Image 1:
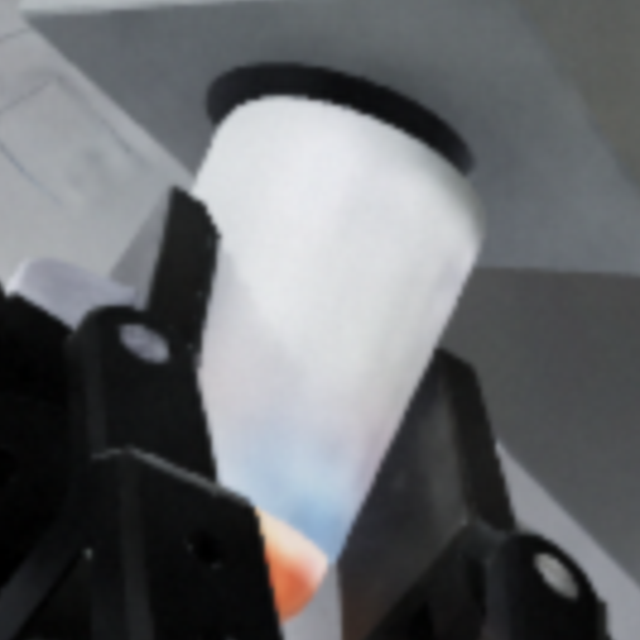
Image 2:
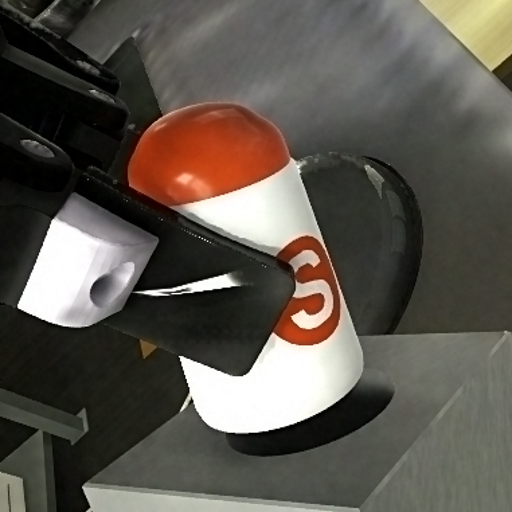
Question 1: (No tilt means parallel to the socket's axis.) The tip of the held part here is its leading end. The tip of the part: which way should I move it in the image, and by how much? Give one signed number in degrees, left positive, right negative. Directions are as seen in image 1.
5°
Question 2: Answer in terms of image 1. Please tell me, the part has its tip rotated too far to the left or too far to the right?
Too far to the right.
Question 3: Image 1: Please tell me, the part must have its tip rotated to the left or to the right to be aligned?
To the left.
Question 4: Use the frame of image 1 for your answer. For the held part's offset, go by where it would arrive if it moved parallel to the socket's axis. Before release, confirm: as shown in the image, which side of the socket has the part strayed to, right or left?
Right
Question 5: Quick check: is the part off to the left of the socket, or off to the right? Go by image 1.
It's off to the right.
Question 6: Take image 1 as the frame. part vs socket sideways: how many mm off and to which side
3 mm, right
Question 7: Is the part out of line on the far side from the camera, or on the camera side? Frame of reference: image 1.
On the camera side, 3 mm.
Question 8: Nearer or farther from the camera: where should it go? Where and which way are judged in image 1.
farther
